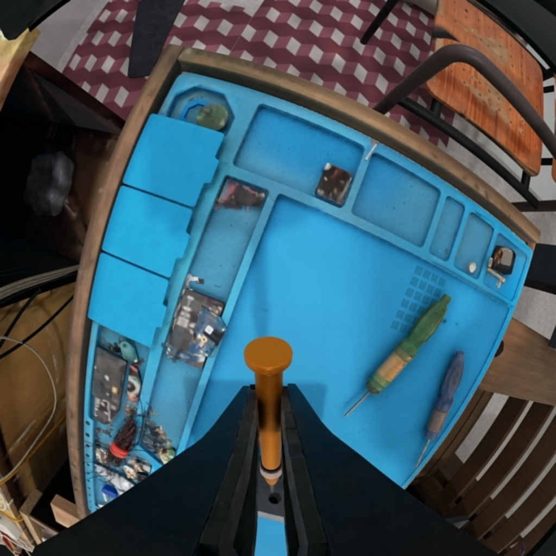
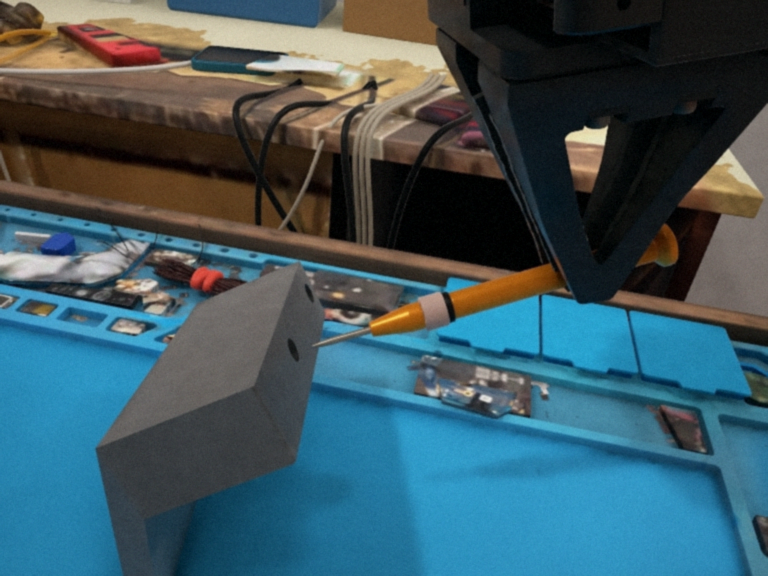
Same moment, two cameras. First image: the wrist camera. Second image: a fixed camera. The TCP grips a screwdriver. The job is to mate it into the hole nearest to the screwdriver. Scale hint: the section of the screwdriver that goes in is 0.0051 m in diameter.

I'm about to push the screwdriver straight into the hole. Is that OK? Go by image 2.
No. Swing the screwdriver's rear end 5° up in the image and 10° towards the camera, pivoting on its leading end. Move the screwdriver 1 mm up in the image and 3 mm towards the camera. Then push it straight in.
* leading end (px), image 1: (272, 492)
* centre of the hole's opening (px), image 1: (274, 498)
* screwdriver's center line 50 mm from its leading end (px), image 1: (270, 455)
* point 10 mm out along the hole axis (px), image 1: (276, 495)
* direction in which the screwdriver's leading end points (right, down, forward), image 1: [0.00, 0.89, 0.46]
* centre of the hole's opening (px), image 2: (293, 350)
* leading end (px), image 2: (312, 346)
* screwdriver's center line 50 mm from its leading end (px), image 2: (473, 299)
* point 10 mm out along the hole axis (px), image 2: (324, 337)
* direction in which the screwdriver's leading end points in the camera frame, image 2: [-0.96, 0.28, -0.04]
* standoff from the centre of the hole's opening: 5 mm
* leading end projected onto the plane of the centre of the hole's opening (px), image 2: (297, 352)
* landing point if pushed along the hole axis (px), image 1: (271, 493)
